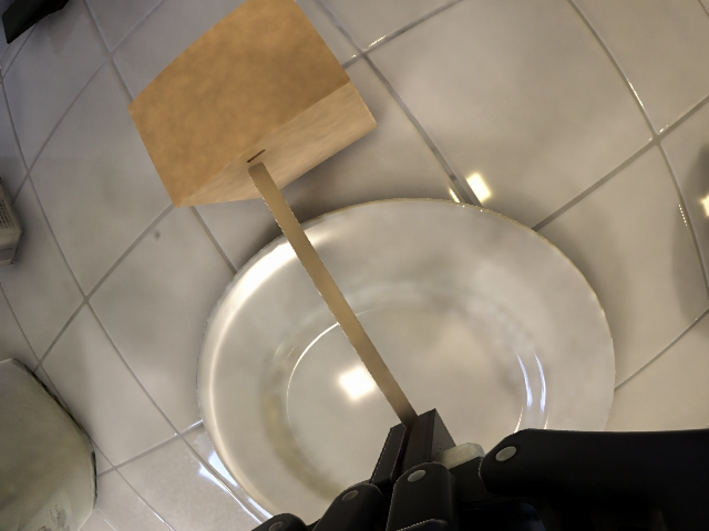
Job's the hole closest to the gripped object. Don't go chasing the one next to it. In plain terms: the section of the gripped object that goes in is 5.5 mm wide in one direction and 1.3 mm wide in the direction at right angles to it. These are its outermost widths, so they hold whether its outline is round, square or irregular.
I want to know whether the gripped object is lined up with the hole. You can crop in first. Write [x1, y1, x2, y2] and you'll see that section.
[200, 130, 340, 270]
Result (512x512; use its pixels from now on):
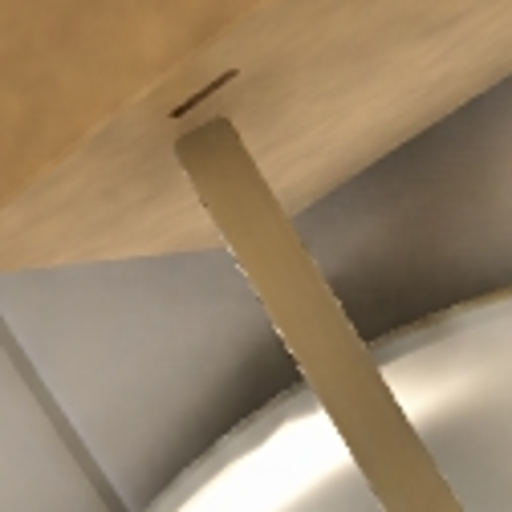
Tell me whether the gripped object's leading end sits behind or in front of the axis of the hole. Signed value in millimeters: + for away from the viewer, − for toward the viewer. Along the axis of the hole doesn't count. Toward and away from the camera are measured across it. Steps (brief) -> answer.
Leading end at (198, 130), hole at (203, 93)
Gap along the axis ≈ 0.9 mm
Pushed straight in, it lands at (192, 121)
Its miss has a component of 18.1 px away from the viewer
Scale that way ≈ 3.5 px/mm
Offset = 18.1 / 3.5 = 5.2 mm
Answer: 5.2
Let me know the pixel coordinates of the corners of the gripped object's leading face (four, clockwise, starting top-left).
(168, 143), (225, 112), (227, 117), (170, 148)
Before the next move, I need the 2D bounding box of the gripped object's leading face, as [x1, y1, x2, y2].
[168, 112, 227, 148]
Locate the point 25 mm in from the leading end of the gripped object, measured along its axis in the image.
(348, 389)
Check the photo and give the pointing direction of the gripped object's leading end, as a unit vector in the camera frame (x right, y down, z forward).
[-0.52, -0.86, 0.01]
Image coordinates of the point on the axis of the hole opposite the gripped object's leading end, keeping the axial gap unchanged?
(209, 103)
